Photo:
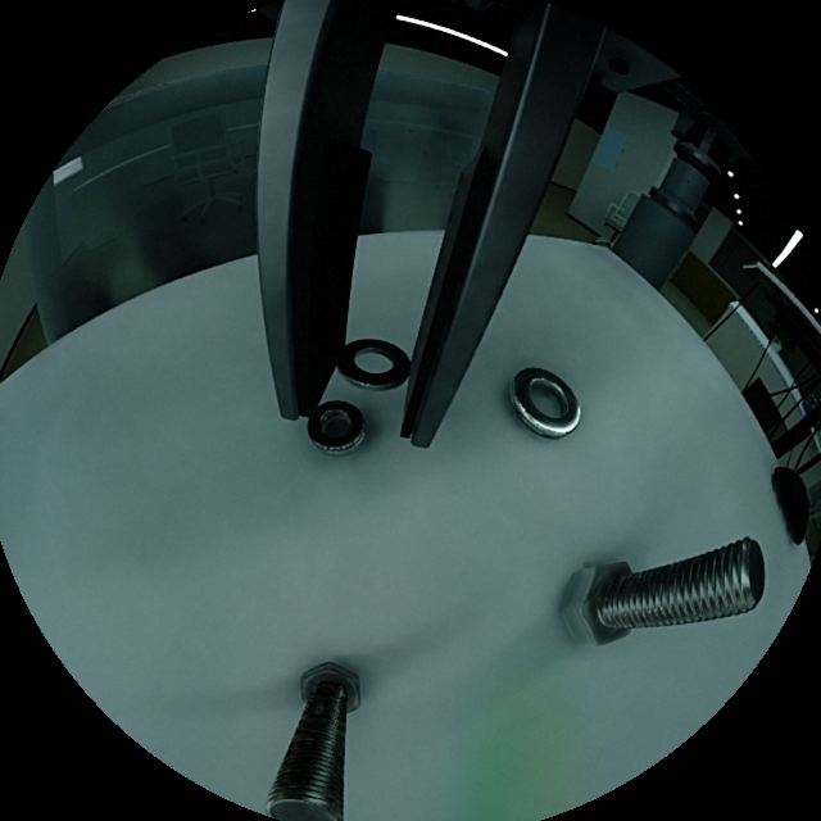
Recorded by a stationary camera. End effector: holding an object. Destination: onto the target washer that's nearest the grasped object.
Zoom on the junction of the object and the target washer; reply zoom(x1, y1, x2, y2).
zoom(260, 260, 480, 480)
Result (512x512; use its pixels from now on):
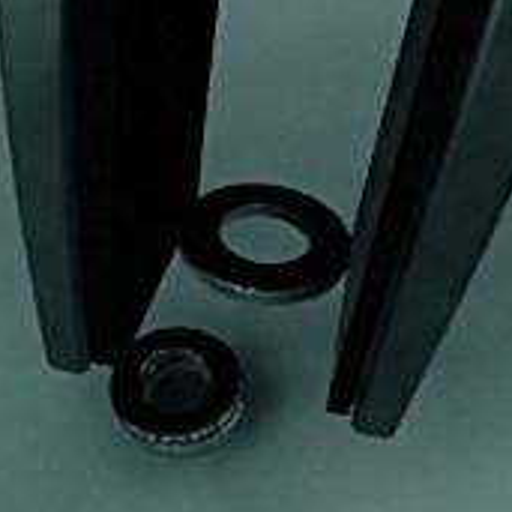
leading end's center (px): [264, 245]
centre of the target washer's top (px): [175, 381]
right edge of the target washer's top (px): [243, 381]
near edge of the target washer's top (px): [174, 443]
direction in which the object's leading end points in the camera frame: [-0.20, 0.66, 0.72]
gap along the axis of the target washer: 27.7 mm
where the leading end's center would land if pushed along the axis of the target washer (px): [250, 371]
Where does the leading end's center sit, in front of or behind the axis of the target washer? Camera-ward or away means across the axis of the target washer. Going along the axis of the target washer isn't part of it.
behind
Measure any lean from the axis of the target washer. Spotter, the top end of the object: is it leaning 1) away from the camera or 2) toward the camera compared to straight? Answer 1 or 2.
1
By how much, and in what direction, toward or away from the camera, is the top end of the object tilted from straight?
9° away from the camera
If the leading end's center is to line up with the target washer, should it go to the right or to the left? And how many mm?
left, 10.9 mm
